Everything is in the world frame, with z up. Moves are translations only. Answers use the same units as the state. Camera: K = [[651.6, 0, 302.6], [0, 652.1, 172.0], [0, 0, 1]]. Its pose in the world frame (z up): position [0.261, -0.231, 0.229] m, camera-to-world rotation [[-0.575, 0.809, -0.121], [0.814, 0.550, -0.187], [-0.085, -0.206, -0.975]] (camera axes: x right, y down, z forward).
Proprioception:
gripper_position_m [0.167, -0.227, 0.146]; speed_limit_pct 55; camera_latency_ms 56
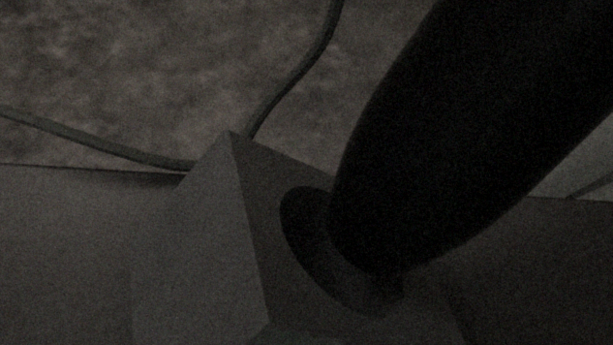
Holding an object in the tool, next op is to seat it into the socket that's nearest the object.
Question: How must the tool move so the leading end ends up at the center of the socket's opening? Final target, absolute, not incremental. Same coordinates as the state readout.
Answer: [0.172, -0.230, 0.149]
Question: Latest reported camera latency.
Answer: 56 ms
